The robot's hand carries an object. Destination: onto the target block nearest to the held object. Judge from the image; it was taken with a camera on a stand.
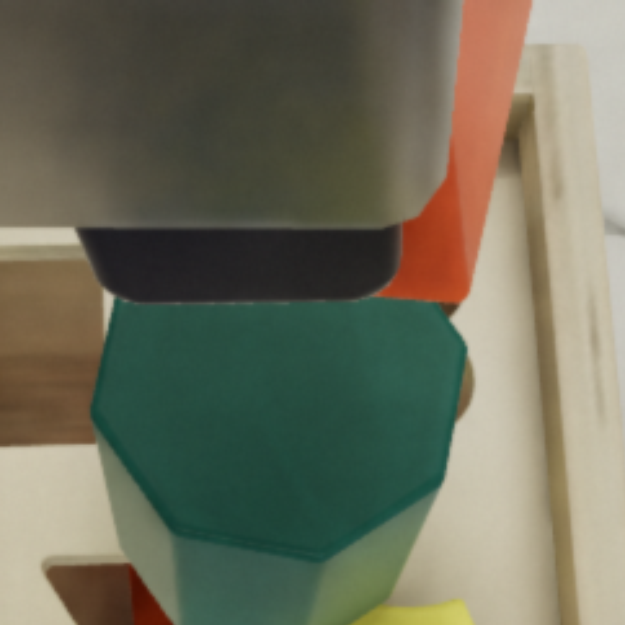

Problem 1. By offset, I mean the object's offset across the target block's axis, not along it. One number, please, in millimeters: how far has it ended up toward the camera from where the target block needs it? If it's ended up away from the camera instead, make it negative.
-5.9 mm

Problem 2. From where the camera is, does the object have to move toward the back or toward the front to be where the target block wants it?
front

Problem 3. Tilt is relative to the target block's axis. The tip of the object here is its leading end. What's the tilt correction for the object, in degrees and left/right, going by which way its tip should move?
14° left

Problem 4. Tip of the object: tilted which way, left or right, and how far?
14° to the right

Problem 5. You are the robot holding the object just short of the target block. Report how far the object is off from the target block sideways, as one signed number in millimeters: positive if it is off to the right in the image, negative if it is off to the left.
+2.5 mm
